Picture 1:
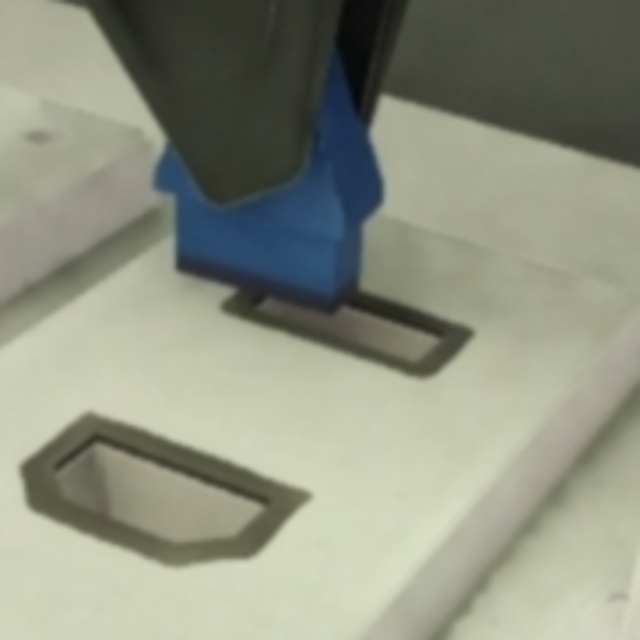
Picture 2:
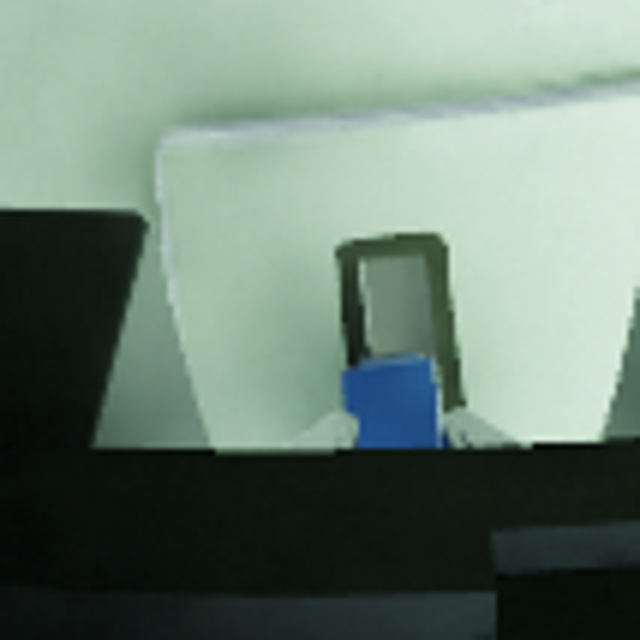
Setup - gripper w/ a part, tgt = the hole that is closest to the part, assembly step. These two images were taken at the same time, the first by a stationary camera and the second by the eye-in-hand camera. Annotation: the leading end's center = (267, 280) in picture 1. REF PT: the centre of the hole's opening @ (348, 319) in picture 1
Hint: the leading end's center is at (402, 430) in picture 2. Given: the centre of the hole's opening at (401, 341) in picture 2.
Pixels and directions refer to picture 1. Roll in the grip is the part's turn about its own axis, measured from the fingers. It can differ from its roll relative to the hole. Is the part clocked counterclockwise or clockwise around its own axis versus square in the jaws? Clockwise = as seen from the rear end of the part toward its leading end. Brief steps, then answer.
Across its leading end, its midline runs from (190, 258) to (346, 302)
Square in the fingers, that would run from (196, 254) to (340, 307)
So it's rolled about 7° counterclockwise
=> Counterclockwise
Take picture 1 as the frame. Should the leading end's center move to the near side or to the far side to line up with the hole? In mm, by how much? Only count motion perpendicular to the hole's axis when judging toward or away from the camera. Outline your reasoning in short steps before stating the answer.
Picture 1: leading end at (267, 280), hole at (348, 319)
Picture 2: leading end at (402, 430), hole at (401, 341)
Let g be the gap along the axis, d the offset away from picture 1's camera, and s the offset to the right in picture 1
s ≈ -8.7 mm
In picture 1 it looks 3.2 mm out along the axis: 0.87 g + 0.49 d + 0.01 s = 3.2
In picture 2 it looks 0.5 mm across the axis (right is positive): -0.82 d - 0.57 s = 0.5
Solving: g = 0.7 mm, d = 5.4 mm
=> 5.4 mm to the near side
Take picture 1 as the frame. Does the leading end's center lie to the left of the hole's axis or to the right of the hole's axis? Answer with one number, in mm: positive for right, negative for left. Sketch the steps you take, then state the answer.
Leading end at (267, 280), hole at (348, 319)
Gap along the axis ≈ 0.8 mm
Pushed straight in, it lands at (266, 287)
Its miss has a component of 83.7 px left
Scale that way ≈ 9.65 px/mm
Offset = 83.7 / 9.65 = 8.7 mm
=> -8.7
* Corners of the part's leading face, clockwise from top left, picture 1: (174, 271), (205, 246), (359, 290), (332, 316)
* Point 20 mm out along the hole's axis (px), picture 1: (364, 138)
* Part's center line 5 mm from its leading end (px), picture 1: (268, 237)
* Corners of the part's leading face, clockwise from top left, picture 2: (360, 357), (419, 349), (444, 500), (386, 508)
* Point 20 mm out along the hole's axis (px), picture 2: (399, 386)
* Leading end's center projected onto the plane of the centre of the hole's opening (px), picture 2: (402, 428)
